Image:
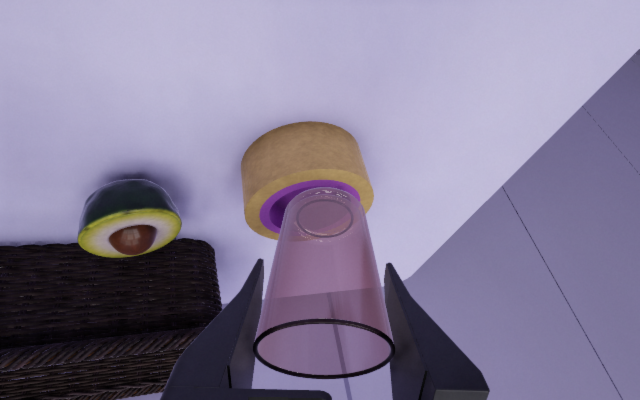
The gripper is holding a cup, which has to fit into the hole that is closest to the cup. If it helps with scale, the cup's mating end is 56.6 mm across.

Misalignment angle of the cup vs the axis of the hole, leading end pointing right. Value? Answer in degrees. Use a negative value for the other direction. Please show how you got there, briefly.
Leading end at (324, 212)
50 mm back along its center line: (324, 276)
If it were straight, that would be at (340, 283)
The difference has a component of 14.6 px left
At about 1.7 px/mm, that's 14.6 / 1.7 = 8.6 mm
Its back end leans asin(8.6 / 50) = 10° that way, so its leading end points right
=> 10
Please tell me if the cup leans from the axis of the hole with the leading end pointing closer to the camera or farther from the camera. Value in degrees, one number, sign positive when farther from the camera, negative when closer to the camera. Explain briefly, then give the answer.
If it were straight, the cup would be seen about 59° from end-on
It's seen about 47° from end-on
Its back end leans 59 - 47 = 12° closer to the camera, so its leading end points farther from the camera
=> 12
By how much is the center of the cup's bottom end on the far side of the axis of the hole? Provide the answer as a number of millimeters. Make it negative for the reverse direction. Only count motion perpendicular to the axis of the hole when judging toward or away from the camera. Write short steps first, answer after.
Leading end at (324, 212), hole at (310, 210)
Gap along the axis ≈ 7.3 mm
Pushed straight in, it lands at (322, 203)
Its miss has a component of 4.3 px closer to the camera
Scale that way ≈ 0.76 px/mm
Offset = 4.3 / 0.76 = 5.7 mm
=> -5.7
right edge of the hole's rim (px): (351, 202)
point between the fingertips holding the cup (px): (326, 269)
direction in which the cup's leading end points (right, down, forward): [0.02, -0.71, 0.70]
